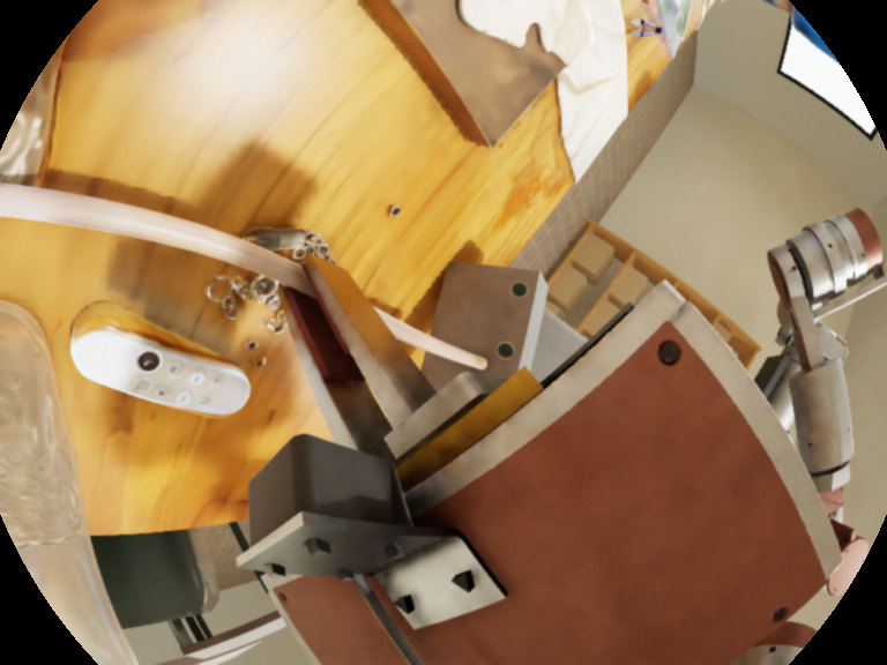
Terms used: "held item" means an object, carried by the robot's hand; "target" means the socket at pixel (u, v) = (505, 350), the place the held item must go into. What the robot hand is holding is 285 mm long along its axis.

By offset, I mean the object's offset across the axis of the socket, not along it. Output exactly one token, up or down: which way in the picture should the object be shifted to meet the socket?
up
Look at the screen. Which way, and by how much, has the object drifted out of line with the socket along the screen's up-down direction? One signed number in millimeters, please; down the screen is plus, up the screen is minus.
+15.2 mm
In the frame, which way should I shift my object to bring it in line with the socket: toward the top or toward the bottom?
top
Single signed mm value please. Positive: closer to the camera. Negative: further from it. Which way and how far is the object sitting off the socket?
-10.3
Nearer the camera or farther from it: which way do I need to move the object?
Nearer the camera.
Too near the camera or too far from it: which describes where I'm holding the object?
Too far from it.
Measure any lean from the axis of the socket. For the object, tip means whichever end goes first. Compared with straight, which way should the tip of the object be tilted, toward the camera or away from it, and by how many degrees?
Away from the camera, 7°
